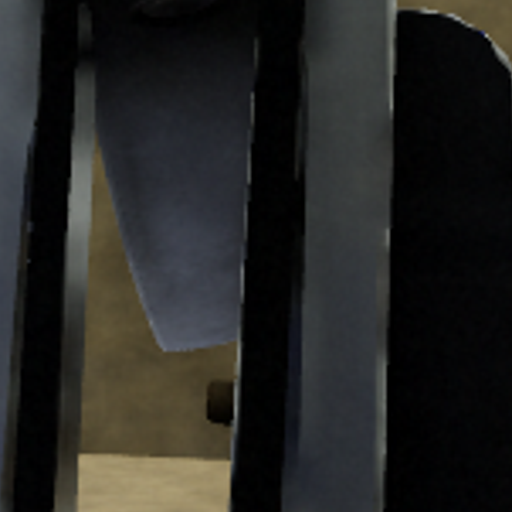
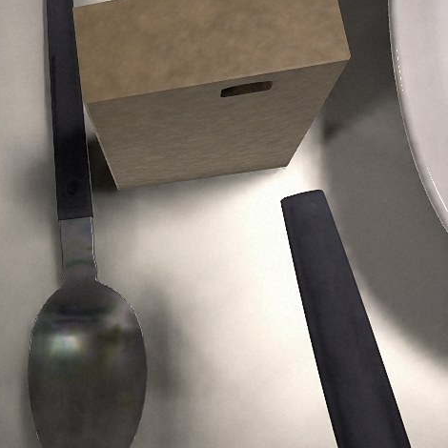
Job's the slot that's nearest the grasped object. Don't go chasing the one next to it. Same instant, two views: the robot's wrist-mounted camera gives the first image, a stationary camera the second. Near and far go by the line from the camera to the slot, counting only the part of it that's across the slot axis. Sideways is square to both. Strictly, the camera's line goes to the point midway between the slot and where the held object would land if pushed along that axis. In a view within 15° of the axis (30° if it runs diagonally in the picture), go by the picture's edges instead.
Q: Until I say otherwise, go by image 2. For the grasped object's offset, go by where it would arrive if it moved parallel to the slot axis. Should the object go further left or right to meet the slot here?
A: left
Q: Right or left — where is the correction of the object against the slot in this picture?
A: Left
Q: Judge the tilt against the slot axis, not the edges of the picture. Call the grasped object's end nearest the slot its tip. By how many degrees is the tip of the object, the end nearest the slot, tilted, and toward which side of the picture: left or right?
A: 4° to the left
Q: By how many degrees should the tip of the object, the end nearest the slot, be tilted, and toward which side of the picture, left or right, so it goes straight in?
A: 4° to the right
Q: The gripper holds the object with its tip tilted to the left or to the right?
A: The tip is tilted to the left.
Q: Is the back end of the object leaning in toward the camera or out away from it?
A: toward
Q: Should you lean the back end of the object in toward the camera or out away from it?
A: away
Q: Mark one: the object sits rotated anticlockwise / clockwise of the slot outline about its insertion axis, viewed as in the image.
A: anticlockwise
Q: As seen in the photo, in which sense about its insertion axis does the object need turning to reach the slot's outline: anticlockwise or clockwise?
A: clockwise
